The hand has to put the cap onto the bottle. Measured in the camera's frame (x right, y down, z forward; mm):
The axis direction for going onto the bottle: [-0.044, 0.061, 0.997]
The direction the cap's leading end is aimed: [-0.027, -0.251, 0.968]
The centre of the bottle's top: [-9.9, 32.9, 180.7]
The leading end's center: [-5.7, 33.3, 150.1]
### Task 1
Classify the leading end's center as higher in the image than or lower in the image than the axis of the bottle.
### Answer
lower
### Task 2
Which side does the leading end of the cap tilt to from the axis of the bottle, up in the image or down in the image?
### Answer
up
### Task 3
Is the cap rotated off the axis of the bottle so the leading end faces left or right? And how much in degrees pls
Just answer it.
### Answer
0.8 degrees right
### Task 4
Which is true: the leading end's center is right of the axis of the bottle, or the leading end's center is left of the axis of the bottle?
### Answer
right
